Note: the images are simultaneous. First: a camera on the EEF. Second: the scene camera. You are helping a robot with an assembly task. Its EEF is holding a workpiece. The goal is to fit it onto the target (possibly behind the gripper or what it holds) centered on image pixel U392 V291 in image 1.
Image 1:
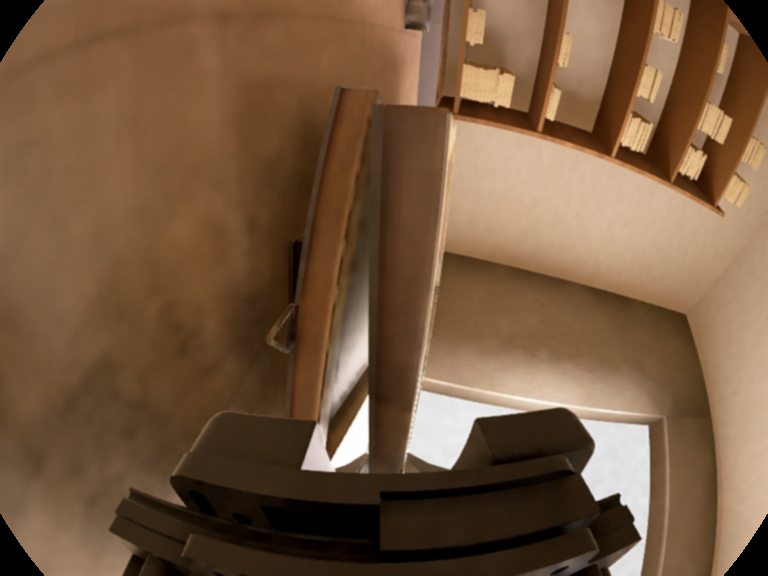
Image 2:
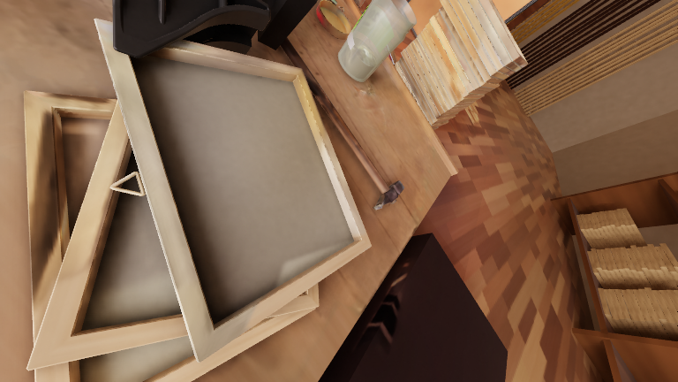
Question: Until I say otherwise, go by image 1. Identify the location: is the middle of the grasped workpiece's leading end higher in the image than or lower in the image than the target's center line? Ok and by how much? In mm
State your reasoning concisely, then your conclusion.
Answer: Leading end at (417, 272), target at (392, 291)
Gap along the axis ≈ 14.2 mm
Pushed straight on, it lands at (394, 267)
Its miss has a component of 23.7 px up in the image
Scale that way ≈ 1.59 px/mm
Offset = 23.7 / 1.59 = 14.9 mm
So: Higher, 14.9 mm
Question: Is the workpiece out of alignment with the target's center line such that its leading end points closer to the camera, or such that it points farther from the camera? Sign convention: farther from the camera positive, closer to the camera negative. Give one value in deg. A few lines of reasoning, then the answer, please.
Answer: If it were straight, the workpiece would be seen about 86° from end-on
It's seen about 85° from end-on
Its back end leans 86 - 85 = 1° closer to the camera, so its leading end points farther from the camera
So: 1
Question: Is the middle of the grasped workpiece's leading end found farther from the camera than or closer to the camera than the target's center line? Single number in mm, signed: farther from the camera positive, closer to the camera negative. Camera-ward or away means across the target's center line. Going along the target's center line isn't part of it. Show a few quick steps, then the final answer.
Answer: Image 1: leading end at (417, 272), target at (392, 291)
Image 2: leading end at (256, 168), target at (231, 182)
Let g be the gap along the axis, d the offset away from image 1's camera, and s the offset downward in image 1
s ≈ -14.9 mm
In image 1 it looks 12.2 mm out along the axis: 0.99 g + 0.14 d + 0.01 s = 12.2
In image 2 it looks 18.9 mm out along the axis: 0.38 g - 0.92 d - 0.12 s = 18.9
Solving: g = 14.3 mm, d = -12.7 mm
So: -12.7
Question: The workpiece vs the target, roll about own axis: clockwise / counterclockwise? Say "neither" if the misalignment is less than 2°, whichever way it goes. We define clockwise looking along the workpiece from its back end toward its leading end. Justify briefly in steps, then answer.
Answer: Across its leading end, its midline runs from (406, 373) to (429, 122)
Matched to the target, that would run from (398, 400) to (433, 132)
So it's rolled about 21° counterclockwise
So: Counterclockwise
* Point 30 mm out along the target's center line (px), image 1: (437, 301)
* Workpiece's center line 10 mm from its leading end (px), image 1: (433, 274)
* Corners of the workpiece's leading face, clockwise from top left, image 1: (372, 104), (440, 124), (424, 298), (369, 508)
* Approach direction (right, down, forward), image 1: [-0.96, -0.21, 0.17]
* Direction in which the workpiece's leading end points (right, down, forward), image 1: [-0.97, -0.14, 0.18]
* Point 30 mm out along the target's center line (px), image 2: (238, 168)
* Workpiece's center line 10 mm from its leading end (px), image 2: (260, 164)
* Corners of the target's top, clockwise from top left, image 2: (135, 45), (310, 111), (320, 306), (22, 374)
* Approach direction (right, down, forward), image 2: [-0.56, 0.32, 0.76]
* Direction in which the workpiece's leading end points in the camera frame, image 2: [-0.62, 0.31, 0.72]
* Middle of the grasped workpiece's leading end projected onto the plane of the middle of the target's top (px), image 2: (252, 174)
